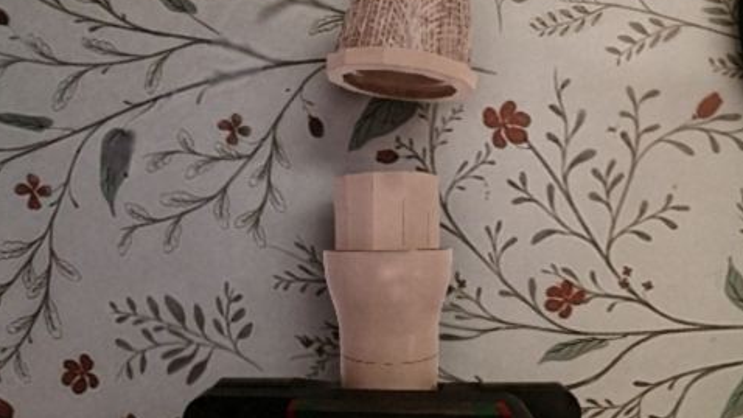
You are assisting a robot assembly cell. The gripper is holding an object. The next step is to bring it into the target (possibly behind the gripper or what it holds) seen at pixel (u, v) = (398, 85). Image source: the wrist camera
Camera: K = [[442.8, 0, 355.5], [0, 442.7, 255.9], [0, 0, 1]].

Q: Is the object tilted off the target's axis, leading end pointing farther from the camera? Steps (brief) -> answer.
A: If it were straight, the object would be seen about 89° from end-on
It's seen about 82° from end-on
Its tail end leans 89 - 82 = 7° closer to the camera, so its leading end points farther from the camera
=> yes
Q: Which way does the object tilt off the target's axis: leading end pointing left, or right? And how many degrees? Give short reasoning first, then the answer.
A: Leading end at (386, 179)
50 mm back along its center line: (388, 319)
If it were straight, that would be at (366, 314)
The difference has a component of 21.4 px right
At about 2.74 px/mm, that's 21.4 / 2.74 = 7.8 mm
Its tail end leans asin(7.8 / 50) = 9° that way, so its leading end points left
=> left, 9°
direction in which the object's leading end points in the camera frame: [-0.02, -1.00, -0.04]
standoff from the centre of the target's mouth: 31.9 mm
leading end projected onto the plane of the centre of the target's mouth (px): (399, 85)
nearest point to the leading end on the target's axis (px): (385, 179)
